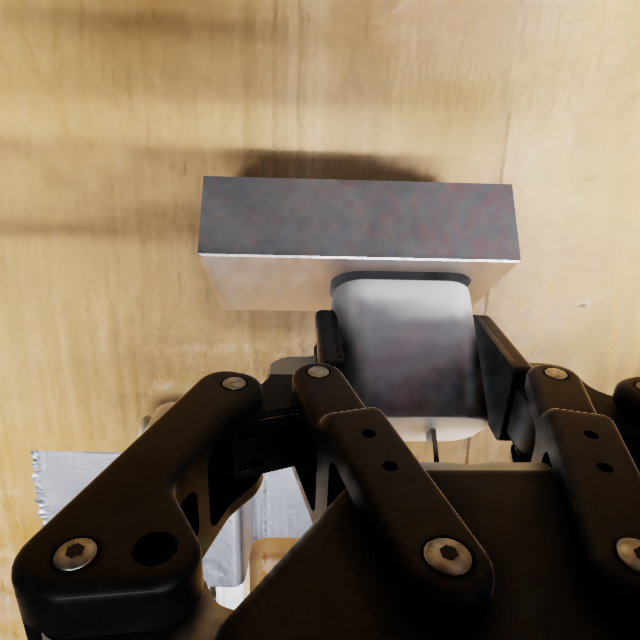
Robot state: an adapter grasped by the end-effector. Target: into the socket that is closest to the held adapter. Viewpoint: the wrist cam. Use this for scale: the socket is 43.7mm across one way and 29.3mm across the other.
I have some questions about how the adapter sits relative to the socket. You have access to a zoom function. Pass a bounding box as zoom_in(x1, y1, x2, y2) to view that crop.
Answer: zoom_in(280, 220, 570, 510)
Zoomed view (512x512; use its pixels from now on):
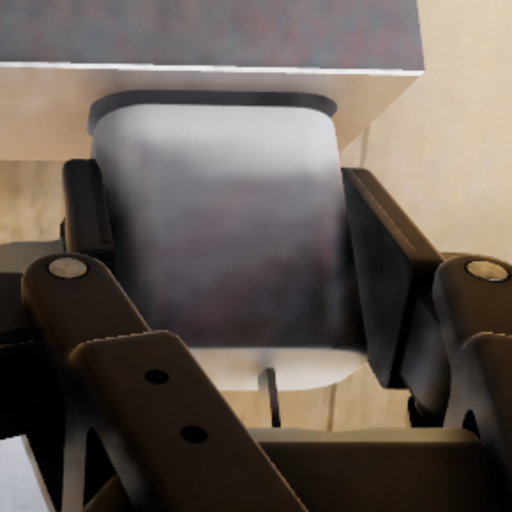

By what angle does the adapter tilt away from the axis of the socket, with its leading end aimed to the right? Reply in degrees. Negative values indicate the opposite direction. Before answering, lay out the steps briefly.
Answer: Leading end at (208, 142)
30 mm back along its center line: (221, 301)
If it were straight, that would be at (215, 308)
The difference has a component of 6.3 px to the right
At about 5.99 px/mm, that's 6.3 / 5.99 = 1.1 mm
Its rear end leans asin(1.1 / 30) = 2° that way, so its leading end points to the left
Final answer: -2

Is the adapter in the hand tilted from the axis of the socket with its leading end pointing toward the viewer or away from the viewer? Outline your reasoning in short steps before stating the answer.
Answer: If it were straight, the adapter would be seen about 71° from end-on
It's seen about 62° from end-on
Its rear end leans 71 - 62 = 9° toward the viewer, so its leading end points away from the viewer
Final answer: Away

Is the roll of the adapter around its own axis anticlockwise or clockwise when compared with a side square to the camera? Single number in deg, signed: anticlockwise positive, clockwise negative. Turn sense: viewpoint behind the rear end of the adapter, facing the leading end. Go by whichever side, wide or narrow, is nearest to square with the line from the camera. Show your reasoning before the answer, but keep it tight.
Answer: Across its leading end, its midline runs from (91, 140) to (323, 144)
Square to the camera, that would run from (92, 152) to (328, 132)
So it's rolled about 13° clockwise
Final answer: -13
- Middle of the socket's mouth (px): (207, 121)
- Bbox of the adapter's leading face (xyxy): [90, 102, 332, 177]
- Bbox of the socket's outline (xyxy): [87, 89, 337, 147]
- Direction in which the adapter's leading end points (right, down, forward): [-0.01, -0.90, 0.44]
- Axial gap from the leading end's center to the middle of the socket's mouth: 4.3 mm
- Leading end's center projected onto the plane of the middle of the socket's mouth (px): (207, 120)
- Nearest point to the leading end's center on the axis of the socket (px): (208, 143)
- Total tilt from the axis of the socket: 9°
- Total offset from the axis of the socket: 0.4 mm
